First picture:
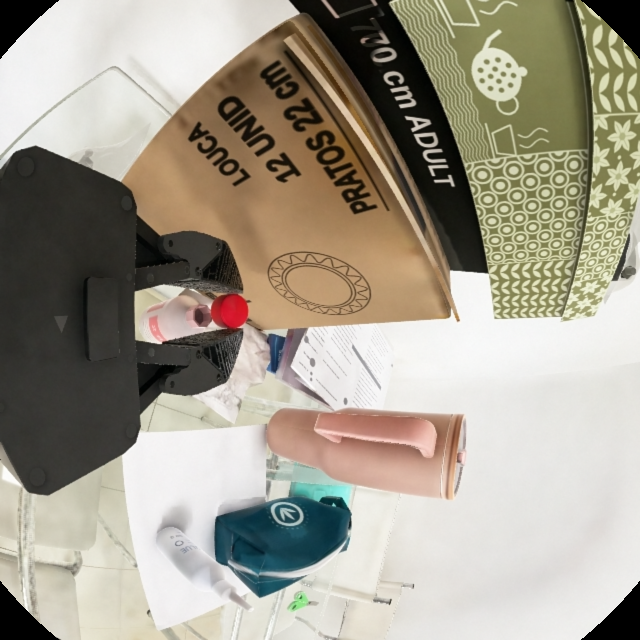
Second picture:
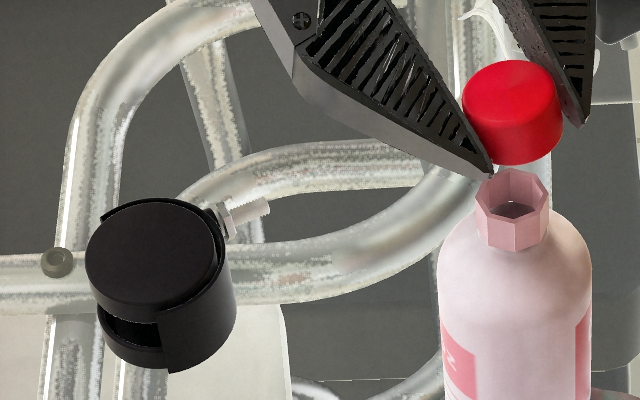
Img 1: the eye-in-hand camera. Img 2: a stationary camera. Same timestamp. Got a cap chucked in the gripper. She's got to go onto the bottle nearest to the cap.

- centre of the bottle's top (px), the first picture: (202, 315)
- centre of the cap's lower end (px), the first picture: (224, 311)
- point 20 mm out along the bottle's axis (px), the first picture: (217, 313)
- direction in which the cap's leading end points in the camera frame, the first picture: [-0.76, 0.00, 0.65]
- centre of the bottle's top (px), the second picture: (512, 195)
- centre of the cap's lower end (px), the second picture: (516, 133)
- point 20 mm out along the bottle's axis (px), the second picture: (510, 144)
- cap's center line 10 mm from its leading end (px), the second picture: (510, 105)
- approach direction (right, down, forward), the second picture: [0.09, 0.64, 0.76]
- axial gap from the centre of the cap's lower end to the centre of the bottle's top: 26 mm
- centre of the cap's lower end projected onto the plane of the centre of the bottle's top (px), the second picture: (518, 200)
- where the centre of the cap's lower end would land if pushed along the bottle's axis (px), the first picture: (205, 314)
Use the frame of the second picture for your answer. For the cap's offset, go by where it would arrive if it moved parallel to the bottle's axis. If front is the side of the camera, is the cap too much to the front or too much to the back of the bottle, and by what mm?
Too much to the front, 2 mm.
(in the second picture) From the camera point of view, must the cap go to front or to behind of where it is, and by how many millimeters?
To behind, 2 mm
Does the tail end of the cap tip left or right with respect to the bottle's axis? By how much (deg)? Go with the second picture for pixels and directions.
left, 6.7°
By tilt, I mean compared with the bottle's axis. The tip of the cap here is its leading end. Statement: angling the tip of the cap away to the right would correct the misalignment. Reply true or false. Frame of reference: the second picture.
false
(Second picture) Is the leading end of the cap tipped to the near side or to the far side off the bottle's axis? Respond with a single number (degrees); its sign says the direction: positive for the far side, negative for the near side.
-2.9
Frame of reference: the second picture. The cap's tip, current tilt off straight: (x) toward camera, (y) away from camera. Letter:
x
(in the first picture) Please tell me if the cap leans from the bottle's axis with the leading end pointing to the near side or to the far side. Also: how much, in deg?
far side, 6.4°
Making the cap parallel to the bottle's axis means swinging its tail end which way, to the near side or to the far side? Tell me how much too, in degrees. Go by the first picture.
far side, 6.4°
